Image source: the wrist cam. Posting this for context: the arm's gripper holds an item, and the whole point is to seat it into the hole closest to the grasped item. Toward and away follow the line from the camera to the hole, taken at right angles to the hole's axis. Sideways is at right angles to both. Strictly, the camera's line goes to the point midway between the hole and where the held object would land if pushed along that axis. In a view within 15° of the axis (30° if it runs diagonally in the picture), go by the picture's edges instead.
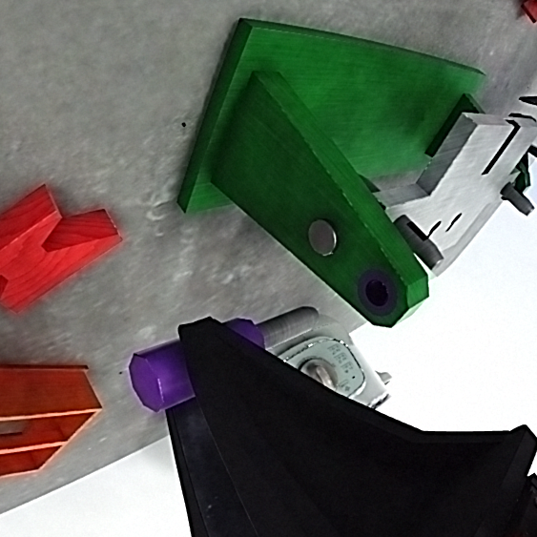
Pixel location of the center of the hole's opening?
(376, 292)

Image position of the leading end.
(312, 315)

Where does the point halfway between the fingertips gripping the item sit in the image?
(176, 340)

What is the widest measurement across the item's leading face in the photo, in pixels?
20 px

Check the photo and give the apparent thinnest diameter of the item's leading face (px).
15 px

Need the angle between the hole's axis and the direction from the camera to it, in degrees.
40.7 degrees

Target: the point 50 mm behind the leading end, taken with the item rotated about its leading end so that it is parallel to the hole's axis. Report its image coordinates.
(179, 374)

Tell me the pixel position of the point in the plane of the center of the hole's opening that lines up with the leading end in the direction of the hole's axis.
(370, 288)

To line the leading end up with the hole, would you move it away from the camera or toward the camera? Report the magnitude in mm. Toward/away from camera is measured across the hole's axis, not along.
toward, 2 mm

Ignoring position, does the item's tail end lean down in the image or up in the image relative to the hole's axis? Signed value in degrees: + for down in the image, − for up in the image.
-0.9

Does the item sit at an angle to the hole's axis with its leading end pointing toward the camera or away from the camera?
away

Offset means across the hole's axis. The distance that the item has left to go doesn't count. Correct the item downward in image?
Yes
